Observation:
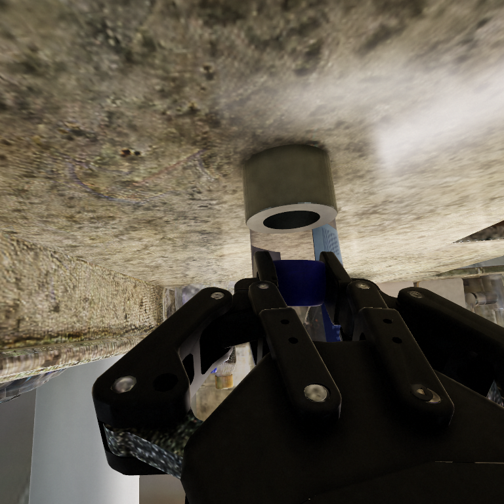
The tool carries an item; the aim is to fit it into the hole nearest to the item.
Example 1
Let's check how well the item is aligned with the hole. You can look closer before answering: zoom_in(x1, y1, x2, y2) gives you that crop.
zoom_in(200, 160, 370, 330)
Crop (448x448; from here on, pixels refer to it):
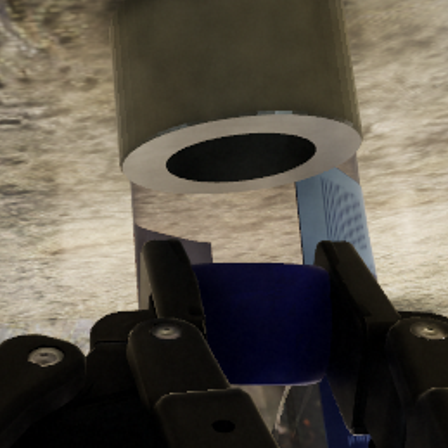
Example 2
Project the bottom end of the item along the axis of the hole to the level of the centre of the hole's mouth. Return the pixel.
(238, 149)
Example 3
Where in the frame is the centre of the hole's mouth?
(239, 159)
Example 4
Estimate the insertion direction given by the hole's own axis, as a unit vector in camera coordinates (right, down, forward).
[-0.08, -0.97, 0.22]
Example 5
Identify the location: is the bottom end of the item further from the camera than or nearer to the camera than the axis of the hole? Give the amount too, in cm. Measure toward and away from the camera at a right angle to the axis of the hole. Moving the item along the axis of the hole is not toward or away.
0.7 cm nearer
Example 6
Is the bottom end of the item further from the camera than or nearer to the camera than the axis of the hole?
nearer
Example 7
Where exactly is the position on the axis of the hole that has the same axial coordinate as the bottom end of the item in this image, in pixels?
(252, 272)
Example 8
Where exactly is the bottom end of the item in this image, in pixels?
(251, 266)
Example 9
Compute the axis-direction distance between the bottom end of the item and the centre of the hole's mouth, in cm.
2.5
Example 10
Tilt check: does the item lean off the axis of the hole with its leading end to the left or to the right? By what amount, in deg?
7° right
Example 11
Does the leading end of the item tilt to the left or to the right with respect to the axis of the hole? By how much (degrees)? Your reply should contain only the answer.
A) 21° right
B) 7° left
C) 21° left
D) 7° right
D
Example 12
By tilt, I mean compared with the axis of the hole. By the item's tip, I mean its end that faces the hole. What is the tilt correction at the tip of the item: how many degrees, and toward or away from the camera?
6° away from the camera
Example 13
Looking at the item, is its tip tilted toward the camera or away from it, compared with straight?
toward
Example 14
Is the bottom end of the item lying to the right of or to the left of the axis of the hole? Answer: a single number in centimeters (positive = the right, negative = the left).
0.0
